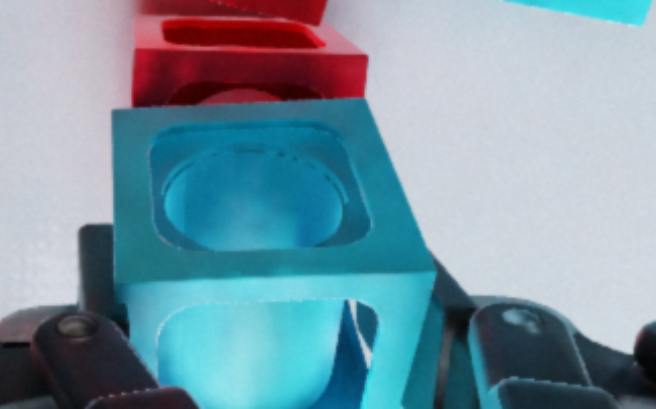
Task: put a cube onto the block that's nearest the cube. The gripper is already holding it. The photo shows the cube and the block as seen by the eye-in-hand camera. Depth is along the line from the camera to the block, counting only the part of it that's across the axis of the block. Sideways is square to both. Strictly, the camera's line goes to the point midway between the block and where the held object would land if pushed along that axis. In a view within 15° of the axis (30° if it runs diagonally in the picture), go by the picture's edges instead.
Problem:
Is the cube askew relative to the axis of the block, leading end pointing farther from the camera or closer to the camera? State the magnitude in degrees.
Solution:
19° closer

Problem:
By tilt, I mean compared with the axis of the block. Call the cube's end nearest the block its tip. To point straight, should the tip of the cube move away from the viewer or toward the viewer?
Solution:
away

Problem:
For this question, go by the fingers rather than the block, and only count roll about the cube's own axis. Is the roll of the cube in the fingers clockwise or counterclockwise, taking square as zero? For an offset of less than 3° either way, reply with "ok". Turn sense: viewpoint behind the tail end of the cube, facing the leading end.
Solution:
ok

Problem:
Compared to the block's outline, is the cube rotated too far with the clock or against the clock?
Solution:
against

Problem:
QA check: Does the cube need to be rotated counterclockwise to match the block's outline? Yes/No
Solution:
No

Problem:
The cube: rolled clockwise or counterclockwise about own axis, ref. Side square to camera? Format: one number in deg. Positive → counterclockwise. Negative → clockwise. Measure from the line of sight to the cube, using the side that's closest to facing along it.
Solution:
-13

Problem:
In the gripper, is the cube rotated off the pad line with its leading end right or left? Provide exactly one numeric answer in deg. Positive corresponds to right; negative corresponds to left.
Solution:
0

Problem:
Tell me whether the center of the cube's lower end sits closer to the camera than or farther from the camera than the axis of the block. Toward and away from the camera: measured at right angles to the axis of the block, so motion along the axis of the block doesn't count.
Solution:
farther

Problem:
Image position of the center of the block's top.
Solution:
[244, 163]

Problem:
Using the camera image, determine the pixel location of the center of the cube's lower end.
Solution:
[230, 200]

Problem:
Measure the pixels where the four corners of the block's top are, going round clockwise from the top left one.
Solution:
[133, 49], [370, 51], [349, 270], [128, 265]

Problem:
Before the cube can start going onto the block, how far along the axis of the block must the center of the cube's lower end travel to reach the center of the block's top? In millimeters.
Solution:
10.8 mm

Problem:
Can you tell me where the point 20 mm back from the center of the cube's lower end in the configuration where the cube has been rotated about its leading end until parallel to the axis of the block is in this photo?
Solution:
[242, 239]

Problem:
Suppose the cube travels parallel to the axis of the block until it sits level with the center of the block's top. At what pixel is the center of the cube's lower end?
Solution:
[225, 183]

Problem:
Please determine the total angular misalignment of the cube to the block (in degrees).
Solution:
20
